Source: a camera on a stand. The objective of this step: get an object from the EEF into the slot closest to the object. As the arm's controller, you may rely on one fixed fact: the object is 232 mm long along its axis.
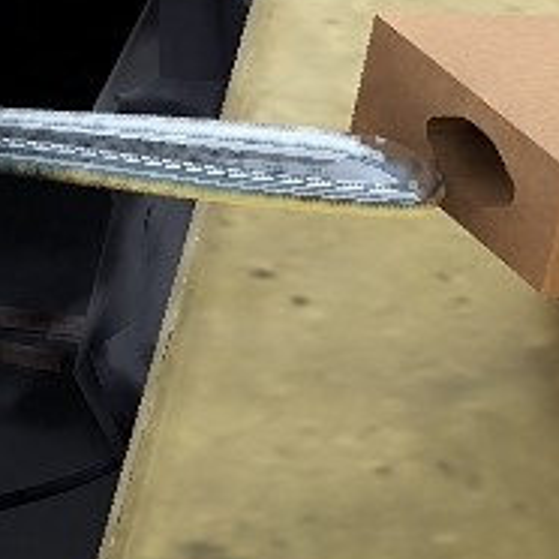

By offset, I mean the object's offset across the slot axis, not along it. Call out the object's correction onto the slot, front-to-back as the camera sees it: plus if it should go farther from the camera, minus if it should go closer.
-1 mm

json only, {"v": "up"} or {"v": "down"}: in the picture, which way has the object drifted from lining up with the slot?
{"v": "down"}

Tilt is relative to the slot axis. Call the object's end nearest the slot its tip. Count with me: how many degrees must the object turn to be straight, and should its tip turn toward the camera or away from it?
12 degrees, away from the camera.

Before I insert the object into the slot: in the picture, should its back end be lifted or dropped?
Dropped
